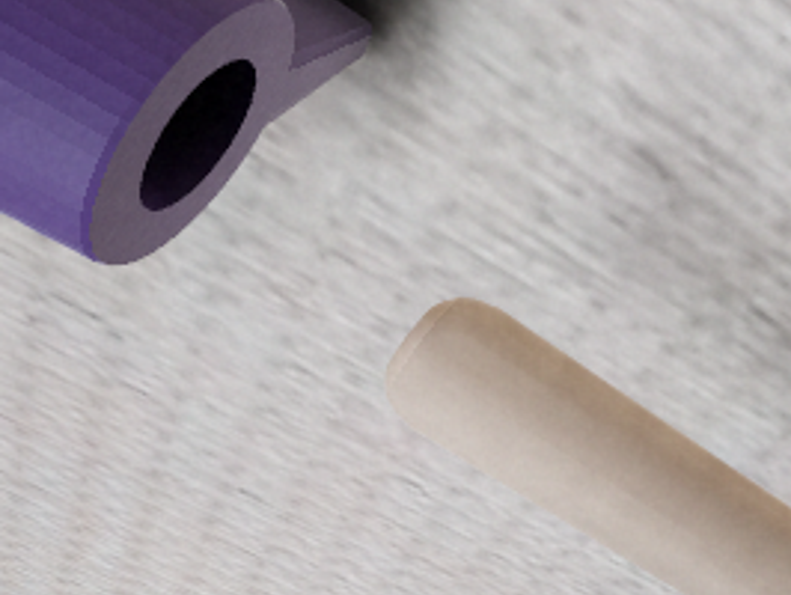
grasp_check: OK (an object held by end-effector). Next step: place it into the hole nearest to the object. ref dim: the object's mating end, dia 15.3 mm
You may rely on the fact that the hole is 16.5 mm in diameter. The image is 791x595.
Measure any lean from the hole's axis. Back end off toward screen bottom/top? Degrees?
Toward screen bottom, 3.1°

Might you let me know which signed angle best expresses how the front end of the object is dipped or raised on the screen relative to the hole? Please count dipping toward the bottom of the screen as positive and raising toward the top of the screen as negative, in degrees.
-3.1°

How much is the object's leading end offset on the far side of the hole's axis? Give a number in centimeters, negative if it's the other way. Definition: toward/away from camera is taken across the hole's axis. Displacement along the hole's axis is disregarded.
0.03

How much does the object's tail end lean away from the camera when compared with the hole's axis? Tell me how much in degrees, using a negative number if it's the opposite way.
-0.6
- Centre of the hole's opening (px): [200, 135]
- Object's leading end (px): [410, 338]
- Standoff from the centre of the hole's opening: 2.38 cm
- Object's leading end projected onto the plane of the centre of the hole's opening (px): [158, 197]
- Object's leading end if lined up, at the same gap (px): [447, 281]
